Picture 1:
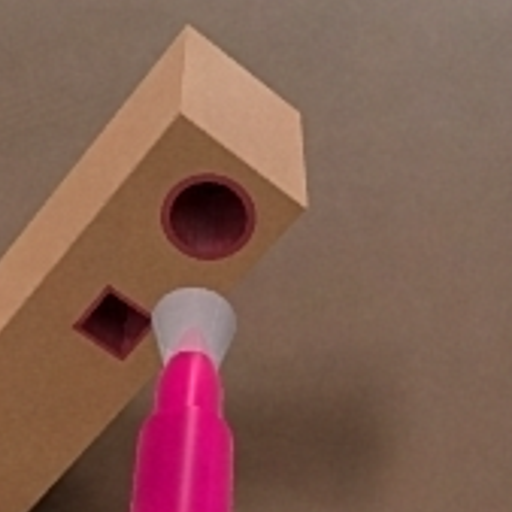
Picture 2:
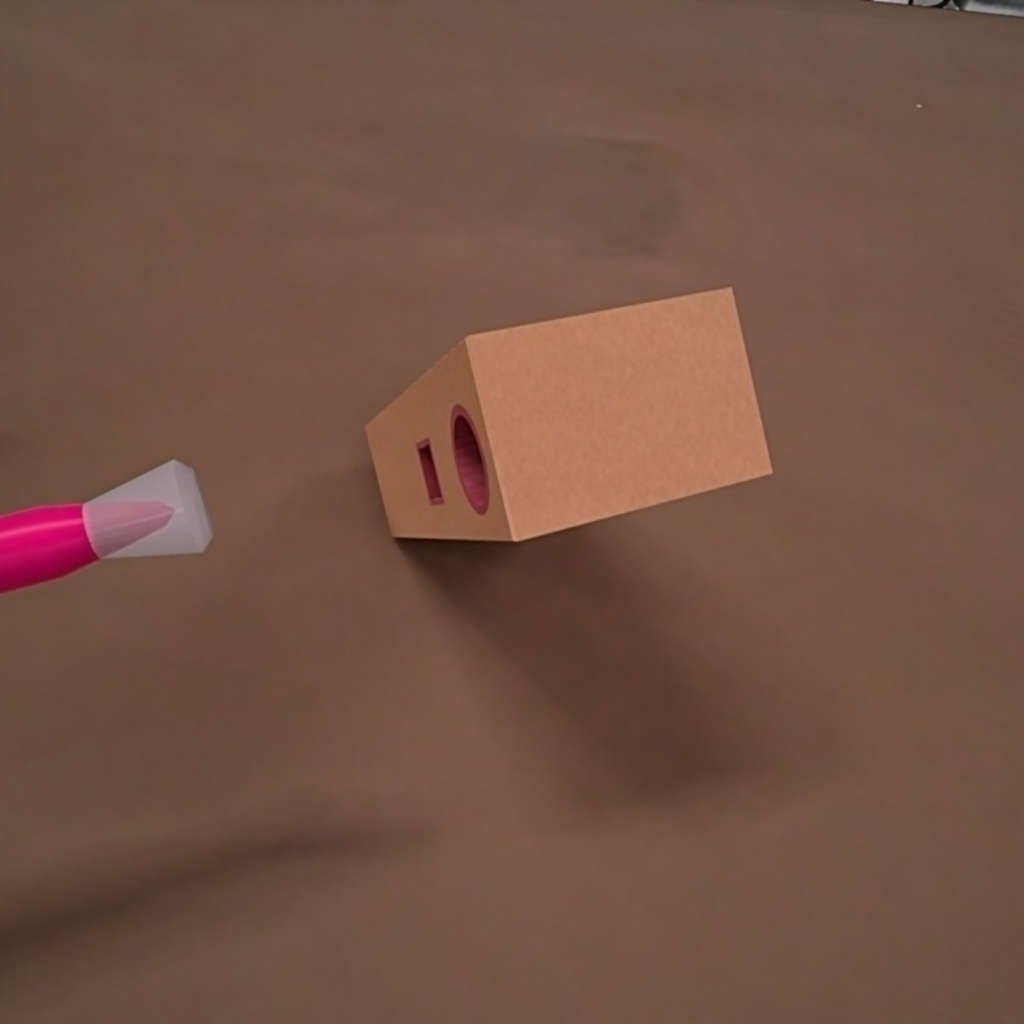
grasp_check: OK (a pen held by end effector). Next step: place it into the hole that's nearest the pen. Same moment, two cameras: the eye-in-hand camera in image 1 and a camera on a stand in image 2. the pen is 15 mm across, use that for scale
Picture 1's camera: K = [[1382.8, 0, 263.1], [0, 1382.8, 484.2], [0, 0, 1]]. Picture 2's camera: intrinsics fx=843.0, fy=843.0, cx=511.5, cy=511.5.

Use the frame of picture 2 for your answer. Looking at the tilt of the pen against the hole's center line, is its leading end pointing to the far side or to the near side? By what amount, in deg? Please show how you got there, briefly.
If it were straight, the pen would be seen about 92° from end-on
It's seen about 95° from end-on
Its back end leans 95 - 92 = 3° to the far side, so its leading end points to the near side
Final answer: near side, 3°

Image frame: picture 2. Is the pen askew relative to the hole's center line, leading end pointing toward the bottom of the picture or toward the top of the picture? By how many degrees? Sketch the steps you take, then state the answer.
Leading end at (202, 503)
20 mm back along its center line: (65, 538)
If it were straight, that would be at (62, 534)
The difference has a component of 4.7 px toward the bottom of the picture
At about 6.76 px/mm, that's 4.7 / 6.76 = 0.7 mm
Its back end leans asin(0.7 / 20) = 2° that way, so its leading end points toward the top of the picture
Final answer: up, 2°

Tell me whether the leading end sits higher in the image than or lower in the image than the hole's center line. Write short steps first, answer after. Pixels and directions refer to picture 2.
Leading end at (202, 503), hole at (469, 460)
Gap along the axis ≈ 43.5 mm
Pushed straight in, it lands at (466, 443)
Its miss has a component of 16.7 px toward the top of the picture
Scale that way ≈ 5.86 px/mm
Offset = 16.7 / 5.86 = 2.8 mm
Final answer: higher
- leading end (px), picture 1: (194, 316)
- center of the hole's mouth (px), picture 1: (208, 217)
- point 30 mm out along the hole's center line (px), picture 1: (205, 291)
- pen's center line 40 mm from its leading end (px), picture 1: (184, 463)
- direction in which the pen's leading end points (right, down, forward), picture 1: [0.00, -0.66, 0.75]
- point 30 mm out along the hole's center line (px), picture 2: (293, 500)
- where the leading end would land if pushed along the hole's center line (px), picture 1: (200, 206)

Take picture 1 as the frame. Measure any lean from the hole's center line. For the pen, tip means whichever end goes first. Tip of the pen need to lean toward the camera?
No

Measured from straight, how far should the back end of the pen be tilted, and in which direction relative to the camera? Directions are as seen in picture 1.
4°, toward the camera
